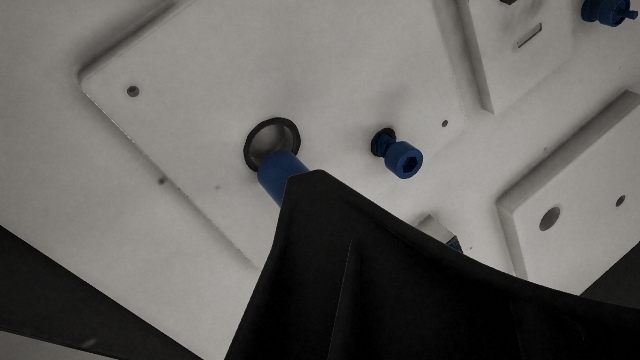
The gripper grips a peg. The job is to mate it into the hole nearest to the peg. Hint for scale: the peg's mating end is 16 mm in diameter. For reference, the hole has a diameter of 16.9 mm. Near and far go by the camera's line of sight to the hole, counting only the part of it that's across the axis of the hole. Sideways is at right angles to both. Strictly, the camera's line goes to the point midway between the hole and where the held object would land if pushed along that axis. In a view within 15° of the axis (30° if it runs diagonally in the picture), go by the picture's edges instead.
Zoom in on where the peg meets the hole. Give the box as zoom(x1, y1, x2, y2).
zoom(190, 100, 320, 230)
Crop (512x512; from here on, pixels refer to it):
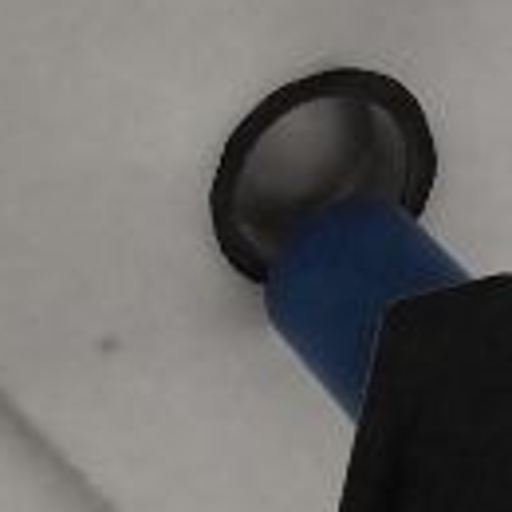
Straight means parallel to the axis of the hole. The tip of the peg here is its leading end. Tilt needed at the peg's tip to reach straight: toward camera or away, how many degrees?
Away, 4°
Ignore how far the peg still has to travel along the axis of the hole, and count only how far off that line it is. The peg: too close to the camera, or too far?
Too far
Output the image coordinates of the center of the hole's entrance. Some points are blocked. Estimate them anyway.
[326, 185]
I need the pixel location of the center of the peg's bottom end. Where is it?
[343, 273]
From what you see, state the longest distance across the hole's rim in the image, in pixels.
191
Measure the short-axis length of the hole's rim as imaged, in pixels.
156
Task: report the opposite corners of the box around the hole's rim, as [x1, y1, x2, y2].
[236, 96, 410, 270]
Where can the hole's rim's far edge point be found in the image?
[377, 241]
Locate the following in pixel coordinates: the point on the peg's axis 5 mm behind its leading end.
[369, 300]
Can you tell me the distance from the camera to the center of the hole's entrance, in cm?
16.9 cm
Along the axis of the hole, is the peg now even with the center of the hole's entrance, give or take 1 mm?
no
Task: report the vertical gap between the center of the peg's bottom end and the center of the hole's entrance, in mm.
4.1
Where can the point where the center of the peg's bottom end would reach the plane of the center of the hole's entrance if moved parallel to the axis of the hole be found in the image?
[325, 253]
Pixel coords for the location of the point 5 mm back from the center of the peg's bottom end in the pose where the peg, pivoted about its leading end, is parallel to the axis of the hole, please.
[366, 298]
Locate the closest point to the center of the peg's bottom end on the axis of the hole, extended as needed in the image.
[344, 204]
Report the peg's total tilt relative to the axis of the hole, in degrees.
4
